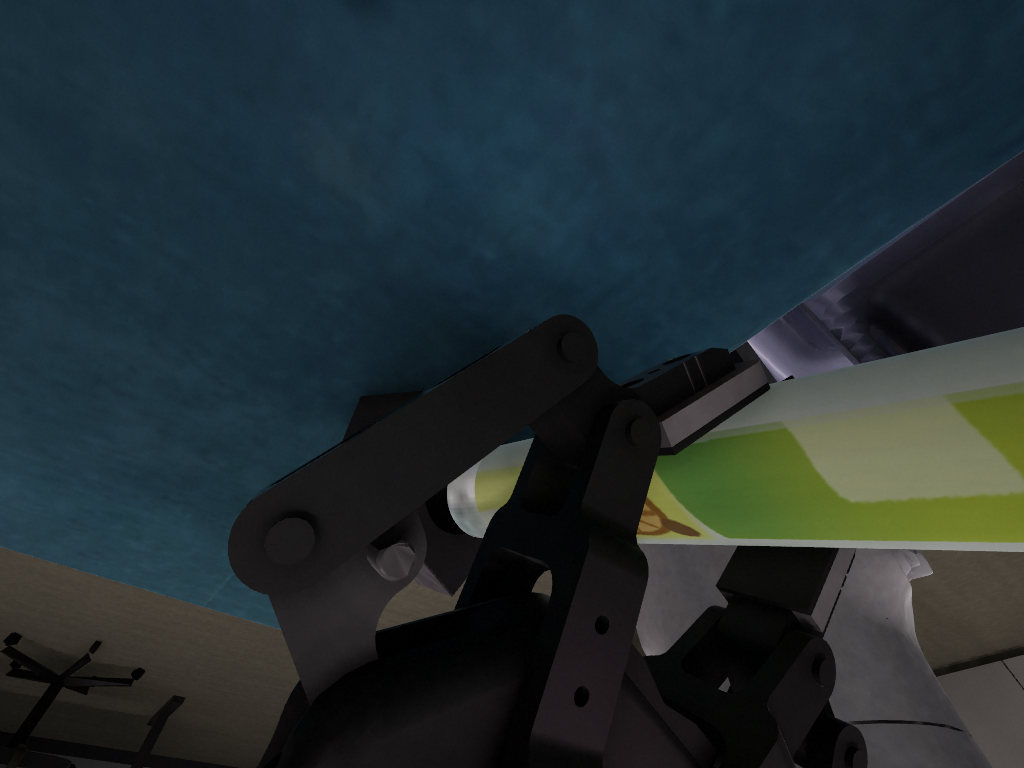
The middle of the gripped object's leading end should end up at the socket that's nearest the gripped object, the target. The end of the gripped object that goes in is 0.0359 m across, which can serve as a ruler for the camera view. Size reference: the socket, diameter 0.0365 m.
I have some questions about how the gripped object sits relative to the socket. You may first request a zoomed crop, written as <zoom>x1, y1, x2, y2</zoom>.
<zoom>300, 238, 830, 768</zoom>
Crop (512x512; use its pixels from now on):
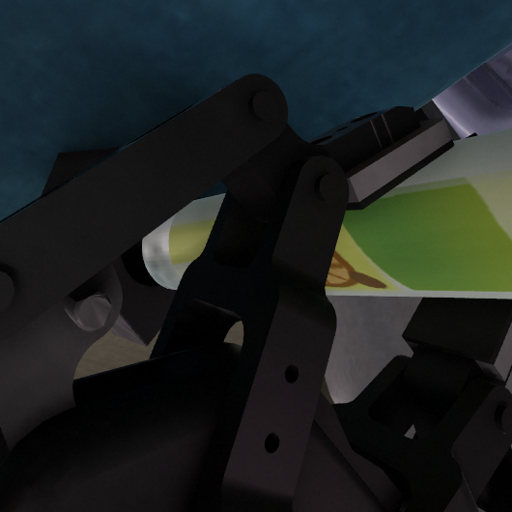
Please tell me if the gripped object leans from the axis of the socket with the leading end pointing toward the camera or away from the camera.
Toward
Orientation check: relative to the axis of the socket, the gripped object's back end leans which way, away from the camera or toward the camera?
Away
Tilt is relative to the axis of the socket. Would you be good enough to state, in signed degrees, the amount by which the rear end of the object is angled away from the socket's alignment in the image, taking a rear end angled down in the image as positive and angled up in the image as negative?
-3°
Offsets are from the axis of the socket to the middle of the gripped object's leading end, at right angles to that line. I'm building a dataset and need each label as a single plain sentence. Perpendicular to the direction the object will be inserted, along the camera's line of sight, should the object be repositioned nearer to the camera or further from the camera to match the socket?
It should be repositioned further from the camera.
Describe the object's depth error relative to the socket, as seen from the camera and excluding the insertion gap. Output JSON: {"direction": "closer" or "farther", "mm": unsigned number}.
{"direction": "closer", "mm": 0.9}
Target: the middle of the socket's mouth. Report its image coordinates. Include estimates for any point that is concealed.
(155, 246)
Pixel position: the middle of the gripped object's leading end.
(173, 247)
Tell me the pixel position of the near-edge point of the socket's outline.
(120, 246)
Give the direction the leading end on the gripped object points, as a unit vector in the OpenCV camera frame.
[-0.64, 0.24, 0.73]
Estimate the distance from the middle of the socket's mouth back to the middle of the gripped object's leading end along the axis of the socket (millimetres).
17.8 mm
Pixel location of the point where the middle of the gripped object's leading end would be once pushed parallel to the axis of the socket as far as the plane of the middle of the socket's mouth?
(153, 247)
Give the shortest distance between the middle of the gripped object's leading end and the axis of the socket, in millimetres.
1.0 mm
